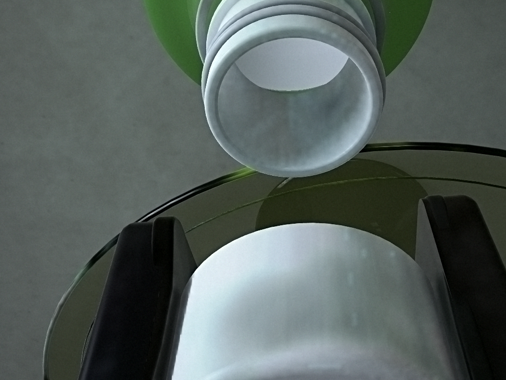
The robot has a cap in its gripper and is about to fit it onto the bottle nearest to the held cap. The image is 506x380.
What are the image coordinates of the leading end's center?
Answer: [307, 322]
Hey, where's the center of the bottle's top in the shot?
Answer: [293, 109]
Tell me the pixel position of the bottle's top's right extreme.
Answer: [384, 103]
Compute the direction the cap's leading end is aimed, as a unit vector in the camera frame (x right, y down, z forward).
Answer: [-0.01, -0.51, 0.86]
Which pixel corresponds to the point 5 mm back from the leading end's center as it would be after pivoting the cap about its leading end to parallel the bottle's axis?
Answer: [309, 360]
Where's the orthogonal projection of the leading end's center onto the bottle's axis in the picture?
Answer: [302, 246]
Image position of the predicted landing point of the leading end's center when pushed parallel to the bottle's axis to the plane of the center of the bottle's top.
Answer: [298, 177]
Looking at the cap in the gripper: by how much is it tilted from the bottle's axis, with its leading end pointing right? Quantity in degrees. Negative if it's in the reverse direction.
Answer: 0
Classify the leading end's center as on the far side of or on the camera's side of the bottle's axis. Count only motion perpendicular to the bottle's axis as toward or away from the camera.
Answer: far side
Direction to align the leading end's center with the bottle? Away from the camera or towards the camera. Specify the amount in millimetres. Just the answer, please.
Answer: 12.4 mm towards
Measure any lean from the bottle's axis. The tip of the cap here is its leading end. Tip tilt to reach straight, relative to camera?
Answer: 4° toward the camera.
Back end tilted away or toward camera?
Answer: toward
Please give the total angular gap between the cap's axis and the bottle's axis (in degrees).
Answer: 4
